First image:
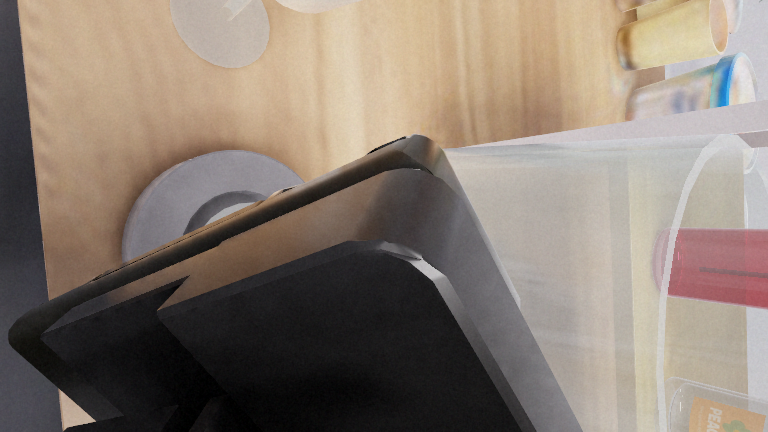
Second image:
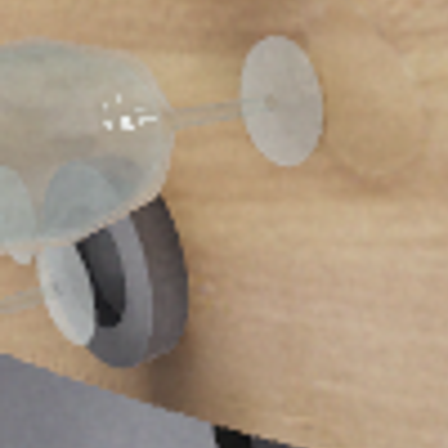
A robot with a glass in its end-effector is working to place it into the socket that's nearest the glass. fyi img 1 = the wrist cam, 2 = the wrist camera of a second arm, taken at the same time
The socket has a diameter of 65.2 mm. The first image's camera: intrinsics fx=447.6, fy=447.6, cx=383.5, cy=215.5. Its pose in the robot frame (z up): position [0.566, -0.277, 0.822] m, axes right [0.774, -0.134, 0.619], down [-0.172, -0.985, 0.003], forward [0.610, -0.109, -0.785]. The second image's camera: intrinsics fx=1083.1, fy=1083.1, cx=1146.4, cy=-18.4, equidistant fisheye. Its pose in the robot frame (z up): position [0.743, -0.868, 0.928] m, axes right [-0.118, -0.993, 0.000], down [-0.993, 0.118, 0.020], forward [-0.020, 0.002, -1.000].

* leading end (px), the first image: (252,261)
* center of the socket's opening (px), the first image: (243,249)
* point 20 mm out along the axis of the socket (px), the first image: (257,251)
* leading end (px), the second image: (65,287)
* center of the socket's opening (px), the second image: (92,267)
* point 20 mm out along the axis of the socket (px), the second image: (65,275)
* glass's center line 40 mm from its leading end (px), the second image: (7,305)
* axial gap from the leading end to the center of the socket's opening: 24.4 mm
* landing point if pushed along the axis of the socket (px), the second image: (98,277)
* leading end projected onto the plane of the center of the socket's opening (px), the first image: (235,257)
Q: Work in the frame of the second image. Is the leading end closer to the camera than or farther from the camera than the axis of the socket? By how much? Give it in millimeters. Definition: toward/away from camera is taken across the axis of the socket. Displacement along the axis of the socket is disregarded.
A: closer, 2.7 mm
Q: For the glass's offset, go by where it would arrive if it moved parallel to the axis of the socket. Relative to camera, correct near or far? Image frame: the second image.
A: Far
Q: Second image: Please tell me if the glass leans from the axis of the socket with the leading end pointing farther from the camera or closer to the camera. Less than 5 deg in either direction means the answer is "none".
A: none
